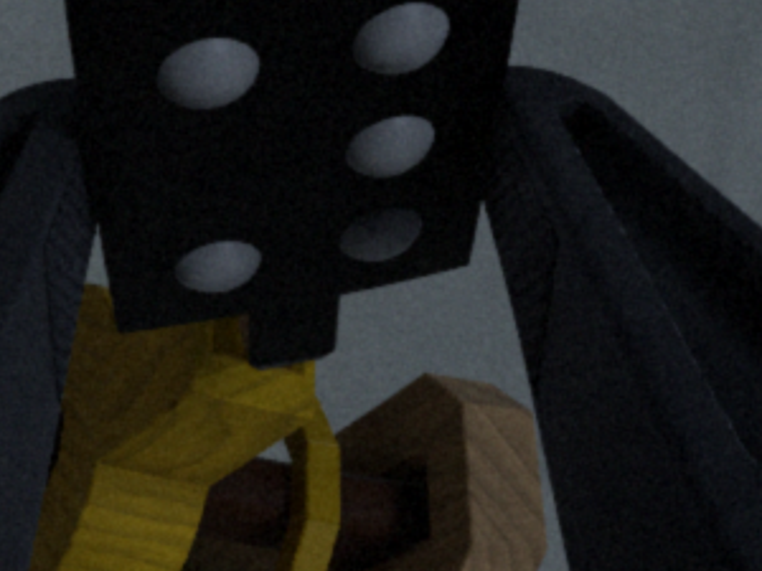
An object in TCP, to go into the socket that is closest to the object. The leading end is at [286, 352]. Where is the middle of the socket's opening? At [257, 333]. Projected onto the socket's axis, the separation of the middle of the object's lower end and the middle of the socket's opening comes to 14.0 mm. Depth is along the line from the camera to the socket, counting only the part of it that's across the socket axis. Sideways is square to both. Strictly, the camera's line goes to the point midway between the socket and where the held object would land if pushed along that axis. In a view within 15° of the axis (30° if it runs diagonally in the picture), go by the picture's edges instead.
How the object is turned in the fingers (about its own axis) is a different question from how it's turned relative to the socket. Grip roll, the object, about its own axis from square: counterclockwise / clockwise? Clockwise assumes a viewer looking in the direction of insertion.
counterclockwise
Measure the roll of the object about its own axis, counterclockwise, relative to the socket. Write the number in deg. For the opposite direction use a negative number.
+14
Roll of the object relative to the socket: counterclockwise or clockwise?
counterclockwise
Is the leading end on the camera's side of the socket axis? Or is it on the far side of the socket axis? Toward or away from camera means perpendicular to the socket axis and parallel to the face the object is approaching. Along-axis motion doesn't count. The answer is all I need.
camera's side
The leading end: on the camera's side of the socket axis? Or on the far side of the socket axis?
camera's side
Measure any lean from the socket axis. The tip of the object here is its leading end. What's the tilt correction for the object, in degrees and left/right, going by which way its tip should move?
21° left
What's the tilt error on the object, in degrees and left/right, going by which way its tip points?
21° right
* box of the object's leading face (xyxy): [244, 328, 329, 377]
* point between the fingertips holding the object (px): [290, 140]
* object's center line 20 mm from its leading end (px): [289, 242]
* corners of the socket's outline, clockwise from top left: [215, 295], [300, 316], [299, 371], [212, 351]
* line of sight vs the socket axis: 37°
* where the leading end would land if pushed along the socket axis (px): [221, 403]
